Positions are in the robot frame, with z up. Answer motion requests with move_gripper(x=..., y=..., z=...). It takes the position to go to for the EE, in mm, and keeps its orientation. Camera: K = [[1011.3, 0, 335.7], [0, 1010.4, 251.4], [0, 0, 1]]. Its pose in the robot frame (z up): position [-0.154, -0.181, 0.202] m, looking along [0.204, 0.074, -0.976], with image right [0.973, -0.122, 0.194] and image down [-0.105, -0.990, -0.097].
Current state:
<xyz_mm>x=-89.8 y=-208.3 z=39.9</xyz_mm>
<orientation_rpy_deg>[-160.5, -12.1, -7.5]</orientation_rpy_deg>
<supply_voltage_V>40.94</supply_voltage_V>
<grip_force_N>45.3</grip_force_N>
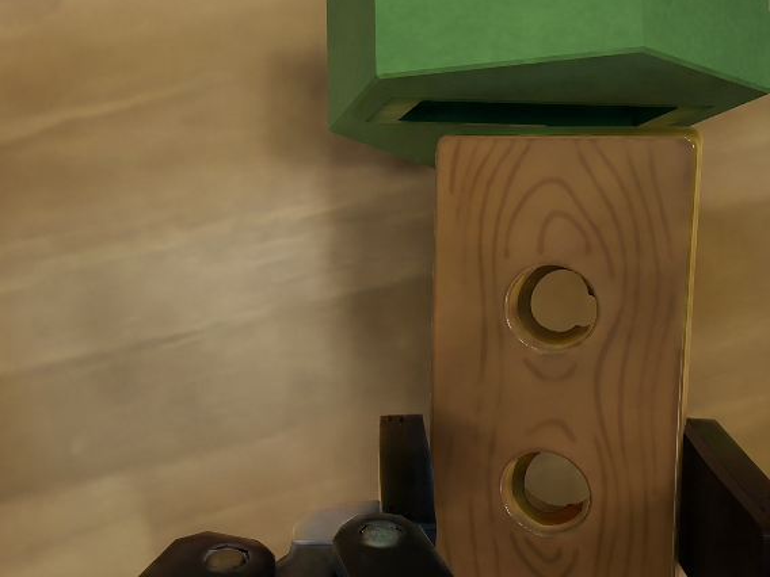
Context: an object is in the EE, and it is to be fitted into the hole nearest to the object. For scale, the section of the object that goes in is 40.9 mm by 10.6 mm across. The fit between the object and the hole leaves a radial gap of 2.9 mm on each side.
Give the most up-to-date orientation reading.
[-160.5, -12.1, -7.5]
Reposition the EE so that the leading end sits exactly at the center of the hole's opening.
move_gripper(x=-85.8, y=-202.1, z=20.5)
